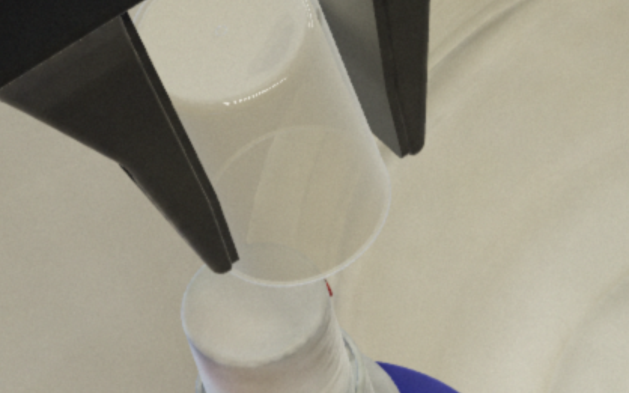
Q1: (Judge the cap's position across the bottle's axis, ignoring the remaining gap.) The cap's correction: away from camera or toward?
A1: Toward the camera.
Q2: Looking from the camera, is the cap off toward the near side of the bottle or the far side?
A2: Far side
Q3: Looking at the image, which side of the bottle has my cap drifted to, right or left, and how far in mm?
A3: Right, 8.0 mm
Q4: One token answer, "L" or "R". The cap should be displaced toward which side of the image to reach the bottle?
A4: L
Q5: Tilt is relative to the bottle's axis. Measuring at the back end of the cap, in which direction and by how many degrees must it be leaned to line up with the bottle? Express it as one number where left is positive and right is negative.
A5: -4°
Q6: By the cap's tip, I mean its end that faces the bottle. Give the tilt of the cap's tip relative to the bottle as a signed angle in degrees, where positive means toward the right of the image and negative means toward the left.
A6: +4°
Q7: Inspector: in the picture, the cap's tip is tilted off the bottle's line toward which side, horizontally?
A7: Right
